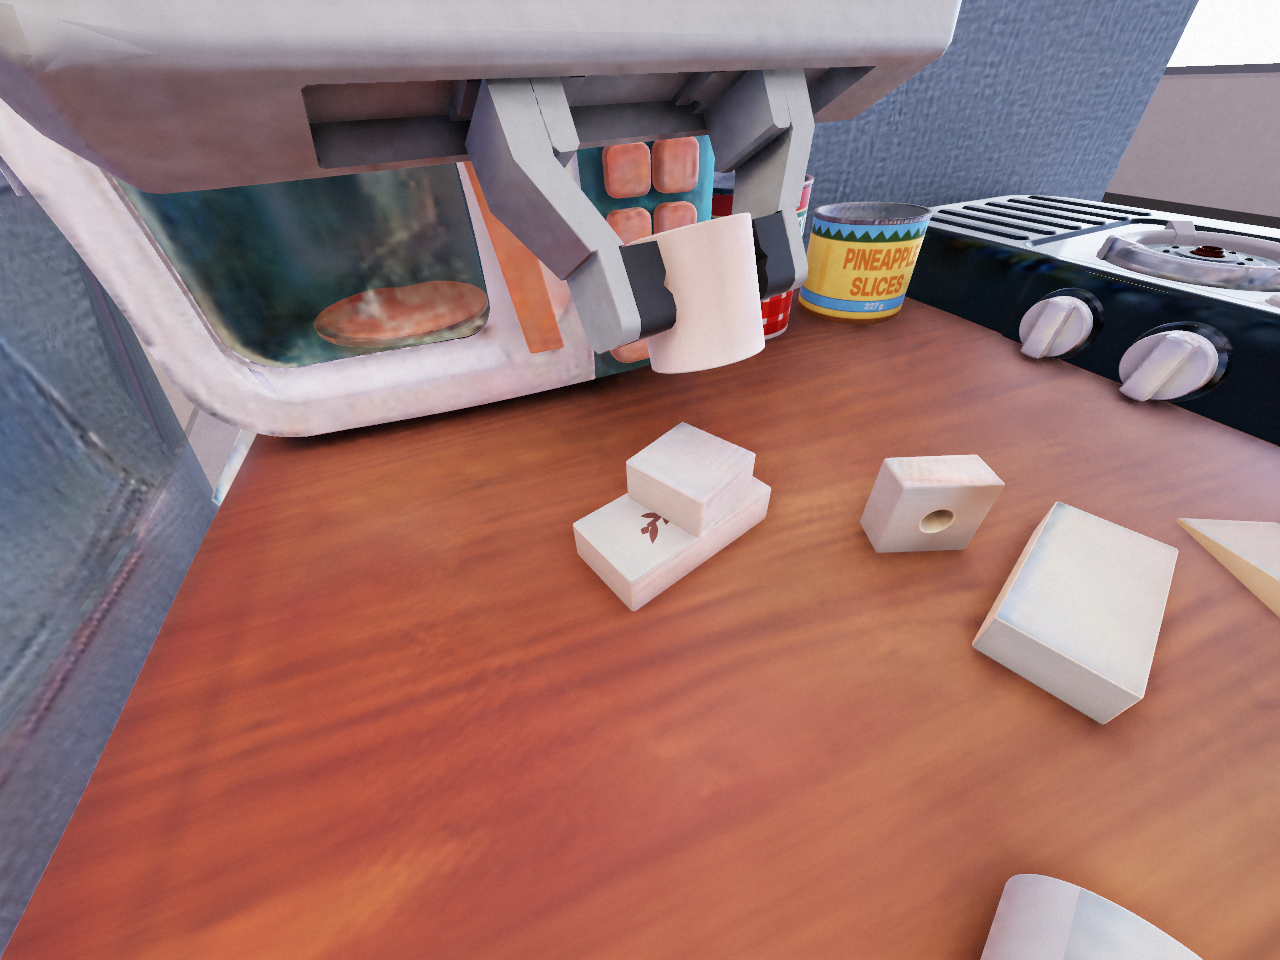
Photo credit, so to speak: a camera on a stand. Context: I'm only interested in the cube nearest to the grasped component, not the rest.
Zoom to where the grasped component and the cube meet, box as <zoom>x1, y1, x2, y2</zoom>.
<zoom>360, 200, 860, 700</zoom>
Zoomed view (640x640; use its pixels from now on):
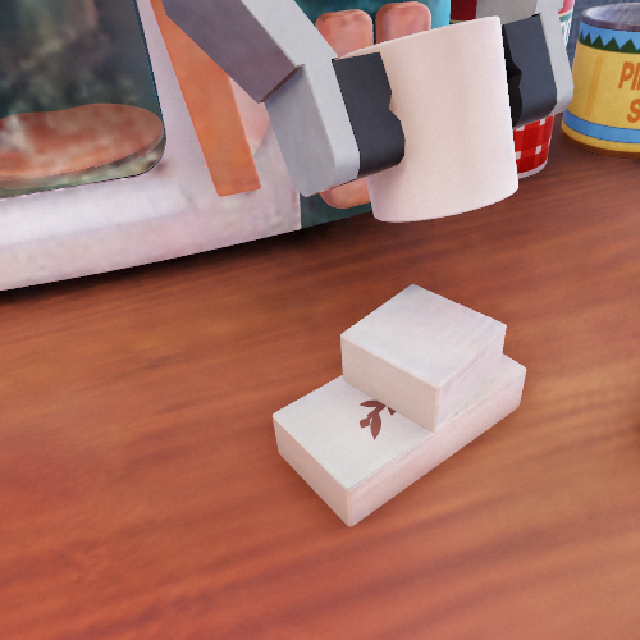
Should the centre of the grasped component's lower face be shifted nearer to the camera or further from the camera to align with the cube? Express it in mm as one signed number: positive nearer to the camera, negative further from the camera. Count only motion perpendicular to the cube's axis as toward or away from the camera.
-3.7
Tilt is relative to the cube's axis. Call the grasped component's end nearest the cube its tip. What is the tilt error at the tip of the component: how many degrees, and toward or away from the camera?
14° toward the camera
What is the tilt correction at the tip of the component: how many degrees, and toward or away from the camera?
14° away from the camera
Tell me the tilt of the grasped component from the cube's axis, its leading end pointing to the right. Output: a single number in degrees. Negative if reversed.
+13
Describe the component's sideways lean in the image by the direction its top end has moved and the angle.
Left, 13°
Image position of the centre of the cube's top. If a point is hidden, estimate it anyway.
[423, 329]
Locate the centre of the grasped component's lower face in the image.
[444, 201]
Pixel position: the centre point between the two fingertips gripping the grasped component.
[445, 157]
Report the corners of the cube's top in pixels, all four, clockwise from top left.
[337, 334], [412, 281], [509, 324], [437, 388]
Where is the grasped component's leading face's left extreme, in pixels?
[374, 215]
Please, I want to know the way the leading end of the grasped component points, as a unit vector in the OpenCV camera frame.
[0.22, 0.89, 0.40]
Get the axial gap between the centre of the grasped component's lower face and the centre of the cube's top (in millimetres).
35.6
